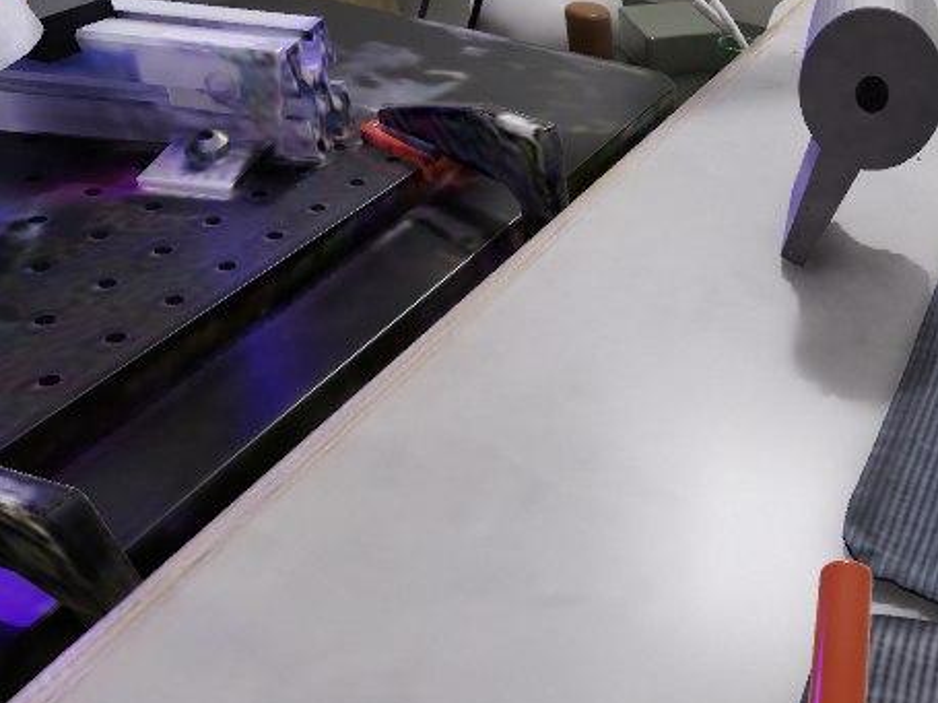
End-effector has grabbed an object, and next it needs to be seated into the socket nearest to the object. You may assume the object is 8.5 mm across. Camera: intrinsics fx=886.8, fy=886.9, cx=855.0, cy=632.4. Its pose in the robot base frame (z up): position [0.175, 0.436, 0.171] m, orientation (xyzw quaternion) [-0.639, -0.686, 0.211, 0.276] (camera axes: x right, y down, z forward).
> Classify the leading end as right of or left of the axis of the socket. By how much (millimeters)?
0 mm

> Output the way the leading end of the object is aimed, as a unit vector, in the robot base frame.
[-0.98, 0.00, 0.18]

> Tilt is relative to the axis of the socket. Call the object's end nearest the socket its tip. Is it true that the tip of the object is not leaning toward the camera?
No

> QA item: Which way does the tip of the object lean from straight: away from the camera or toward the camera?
The tip leans 10° toward the camera.

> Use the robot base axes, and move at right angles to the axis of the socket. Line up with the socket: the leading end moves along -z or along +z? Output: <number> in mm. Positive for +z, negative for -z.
-6

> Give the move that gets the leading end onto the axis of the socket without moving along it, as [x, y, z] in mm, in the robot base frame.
[0.0, 0.4, -6.3]

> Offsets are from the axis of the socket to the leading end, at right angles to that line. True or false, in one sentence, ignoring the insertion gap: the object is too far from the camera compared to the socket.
False, it is not too far from the camera.

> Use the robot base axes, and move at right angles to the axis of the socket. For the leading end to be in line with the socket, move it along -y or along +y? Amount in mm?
0 mm
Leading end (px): [846, 574]
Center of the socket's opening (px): [872, 94]
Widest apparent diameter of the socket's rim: 37 px
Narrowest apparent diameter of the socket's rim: 34 px
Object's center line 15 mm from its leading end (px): [840, 656]
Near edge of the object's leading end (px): [847, 559]
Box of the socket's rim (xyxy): [855, 75, 888, 112]
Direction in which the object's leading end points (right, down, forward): [0.05, -0.86, 0.50]
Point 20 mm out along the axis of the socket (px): [870, 117]
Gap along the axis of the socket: 229 mm
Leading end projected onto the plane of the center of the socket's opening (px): [873, 72]
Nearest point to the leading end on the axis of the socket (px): [844, 601]
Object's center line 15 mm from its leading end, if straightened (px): [842, 646]
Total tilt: 10°
